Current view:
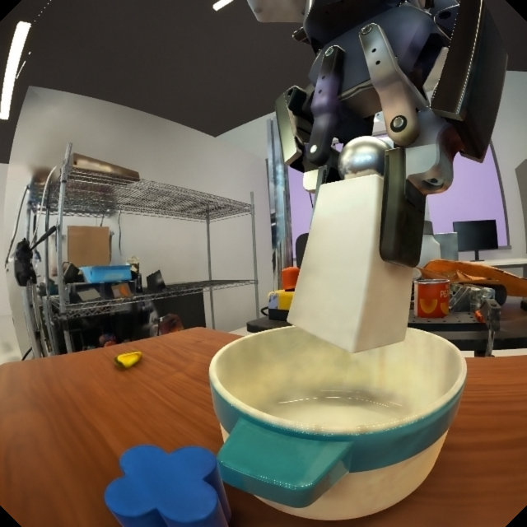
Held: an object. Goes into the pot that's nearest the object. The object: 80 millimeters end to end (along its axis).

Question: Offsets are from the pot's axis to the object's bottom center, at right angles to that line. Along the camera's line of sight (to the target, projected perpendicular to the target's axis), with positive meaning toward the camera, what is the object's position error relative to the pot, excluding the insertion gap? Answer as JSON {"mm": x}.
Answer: {"mm": 21.8}
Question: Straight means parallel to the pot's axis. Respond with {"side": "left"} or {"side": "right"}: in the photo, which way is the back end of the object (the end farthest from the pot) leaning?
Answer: {"side": "right"}
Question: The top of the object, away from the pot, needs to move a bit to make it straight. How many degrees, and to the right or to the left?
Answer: 11° to the left
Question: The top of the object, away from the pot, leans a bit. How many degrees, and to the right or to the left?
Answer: 11° to the right
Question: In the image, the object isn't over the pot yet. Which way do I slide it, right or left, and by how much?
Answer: Left, 3.6 mm
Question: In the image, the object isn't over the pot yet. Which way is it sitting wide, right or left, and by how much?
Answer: Right, 3.6 mm
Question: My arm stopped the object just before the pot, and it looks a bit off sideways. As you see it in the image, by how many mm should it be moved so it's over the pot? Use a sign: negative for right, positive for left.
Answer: +3.6 mm
